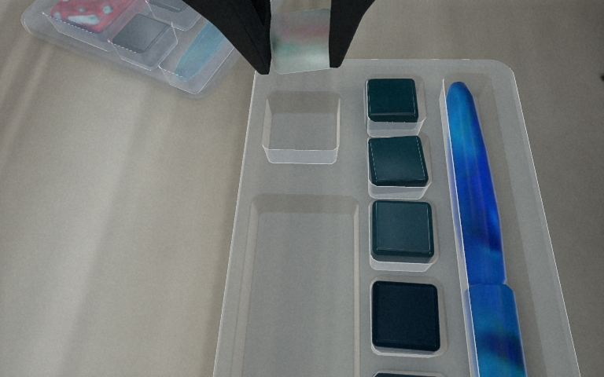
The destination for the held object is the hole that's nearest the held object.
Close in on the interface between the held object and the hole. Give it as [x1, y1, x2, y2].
[220, 10, 410, 200]
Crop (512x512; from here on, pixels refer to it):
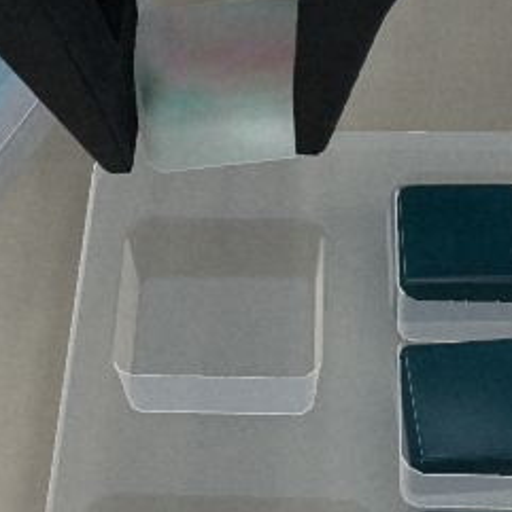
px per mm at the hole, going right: 7.1
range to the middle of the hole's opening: 17.1 cm
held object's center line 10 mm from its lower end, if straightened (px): [224, 49]
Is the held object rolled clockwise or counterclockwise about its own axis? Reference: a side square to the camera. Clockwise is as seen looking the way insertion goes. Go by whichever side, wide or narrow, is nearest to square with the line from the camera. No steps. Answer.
counterclockwise
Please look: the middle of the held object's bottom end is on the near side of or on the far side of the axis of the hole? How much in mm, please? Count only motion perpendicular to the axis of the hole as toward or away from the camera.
4.1 mm to the far side
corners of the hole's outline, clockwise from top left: [126, 218], [325, 220], [321, 377], [107, 372]
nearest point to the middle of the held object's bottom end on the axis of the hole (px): [206, 141]
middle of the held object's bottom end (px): [228, 114]
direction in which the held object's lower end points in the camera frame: [0.06, 0.48, 0.88]
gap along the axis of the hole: 30.1 mm
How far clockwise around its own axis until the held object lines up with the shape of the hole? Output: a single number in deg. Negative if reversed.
+9
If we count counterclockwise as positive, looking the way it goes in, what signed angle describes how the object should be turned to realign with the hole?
-9°
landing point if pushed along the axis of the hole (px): [238, 269]
